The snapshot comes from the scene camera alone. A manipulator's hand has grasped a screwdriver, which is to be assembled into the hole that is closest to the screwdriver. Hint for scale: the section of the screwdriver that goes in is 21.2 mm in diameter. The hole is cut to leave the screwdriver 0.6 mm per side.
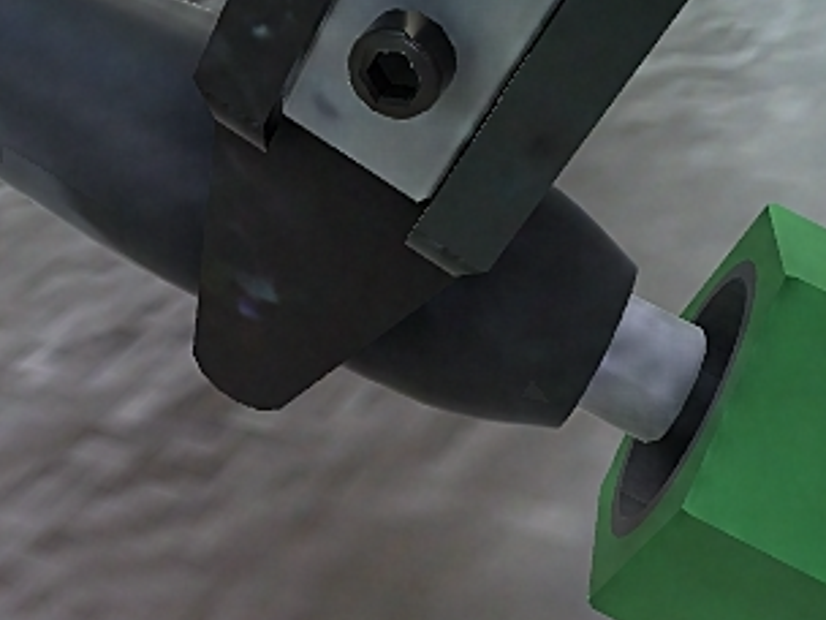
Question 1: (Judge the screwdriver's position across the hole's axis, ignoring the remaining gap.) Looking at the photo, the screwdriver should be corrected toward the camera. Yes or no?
No
